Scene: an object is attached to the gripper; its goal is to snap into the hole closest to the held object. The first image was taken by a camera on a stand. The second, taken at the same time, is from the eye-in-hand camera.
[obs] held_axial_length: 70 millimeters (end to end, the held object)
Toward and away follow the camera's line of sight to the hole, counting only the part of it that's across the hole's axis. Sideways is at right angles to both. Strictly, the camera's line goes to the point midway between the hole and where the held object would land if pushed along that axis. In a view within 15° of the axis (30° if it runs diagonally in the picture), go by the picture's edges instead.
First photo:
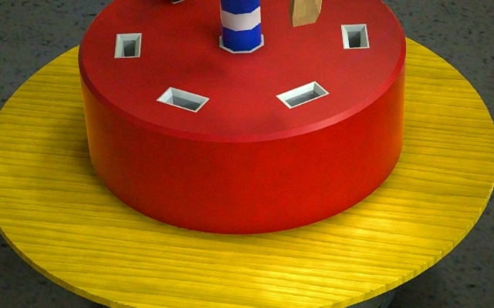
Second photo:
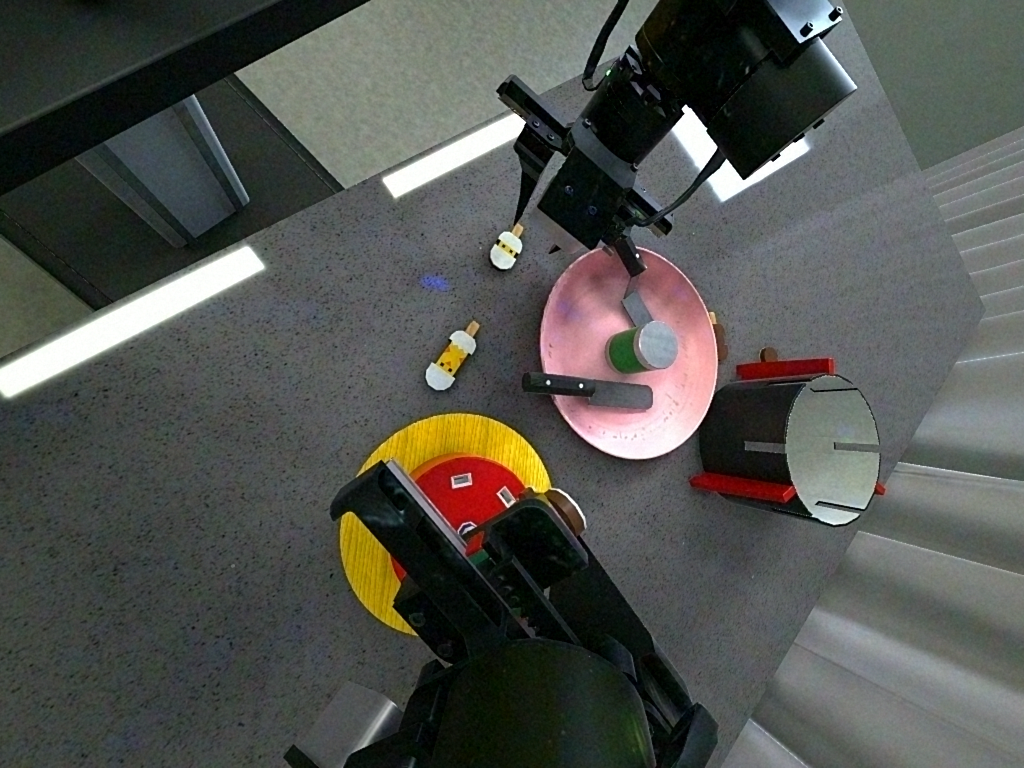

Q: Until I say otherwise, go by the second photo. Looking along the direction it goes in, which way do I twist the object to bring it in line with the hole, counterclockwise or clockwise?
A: Twist it 7° counterclockwise.
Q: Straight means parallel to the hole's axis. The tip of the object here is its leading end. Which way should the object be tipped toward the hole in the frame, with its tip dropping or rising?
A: rising
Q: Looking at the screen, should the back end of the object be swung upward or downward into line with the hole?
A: downward
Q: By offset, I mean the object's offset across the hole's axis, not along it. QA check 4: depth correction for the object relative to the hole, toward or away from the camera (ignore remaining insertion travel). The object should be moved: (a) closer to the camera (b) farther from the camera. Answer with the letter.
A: b
